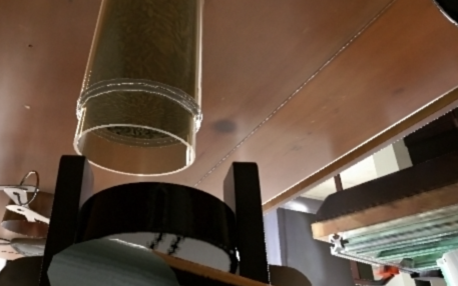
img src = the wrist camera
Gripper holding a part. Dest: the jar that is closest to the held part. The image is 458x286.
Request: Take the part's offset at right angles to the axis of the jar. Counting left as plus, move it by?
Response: 9 mm
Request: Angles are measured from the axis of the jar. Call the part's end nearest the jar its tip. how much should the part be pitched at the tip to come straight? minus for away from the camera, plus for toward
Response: +11°
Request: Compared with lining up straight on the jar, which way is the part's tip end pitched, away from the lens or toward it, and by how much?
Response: Away from the lens, 11°
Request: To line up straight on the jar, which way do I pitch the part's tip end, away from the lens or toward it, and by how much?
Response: Toward the lens, 11°
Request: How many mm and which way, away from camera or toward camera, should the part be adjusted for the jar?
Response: 3 mm away from the camera.
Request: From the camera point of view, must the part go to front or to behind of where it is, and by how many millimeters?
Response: To behind, 3 mm
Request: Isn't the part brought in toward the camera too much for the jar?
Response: Yes
